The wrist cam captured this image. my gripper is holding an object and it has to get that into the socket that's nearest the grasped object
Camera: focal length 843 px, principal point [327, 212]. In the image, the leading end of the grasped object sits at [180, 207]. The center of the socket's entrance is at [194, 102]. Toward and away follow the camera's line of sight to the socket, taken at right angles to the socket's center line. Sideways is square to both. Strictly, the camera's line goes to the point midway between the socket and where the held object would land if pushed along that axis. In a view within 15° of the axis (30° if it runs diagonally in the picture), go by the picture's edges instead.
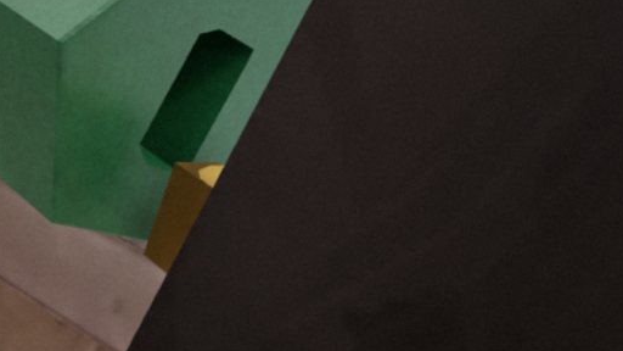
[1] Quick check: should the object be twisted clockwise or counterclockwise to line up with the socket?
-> clockwise
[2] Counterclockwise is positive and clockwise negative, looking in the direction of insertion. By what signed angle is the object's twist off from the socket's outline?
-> +14.0°
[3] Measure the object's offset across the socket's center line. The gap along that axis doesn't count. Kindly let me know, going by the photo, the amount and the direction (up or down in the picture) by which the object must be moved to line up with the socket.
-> Up, 20.6 mm
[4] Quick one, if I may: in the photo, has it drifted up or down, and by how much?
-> Down, 20.6 mm
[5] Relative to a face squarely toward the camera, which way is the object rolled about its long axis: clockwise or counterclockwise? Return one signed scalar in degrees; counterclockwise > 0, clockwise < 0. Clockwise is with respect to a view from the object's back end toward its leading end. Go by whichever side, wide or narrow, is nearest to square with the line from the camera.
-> 28.0
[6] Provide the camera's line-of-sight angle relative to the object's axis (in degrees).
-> 51.3°
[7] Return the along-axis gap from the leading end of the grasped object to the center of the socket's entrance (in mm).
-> 11.8 mm
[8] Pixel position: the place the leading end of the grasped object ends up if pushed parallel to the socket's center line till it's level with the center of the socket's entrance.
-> [146, 182]
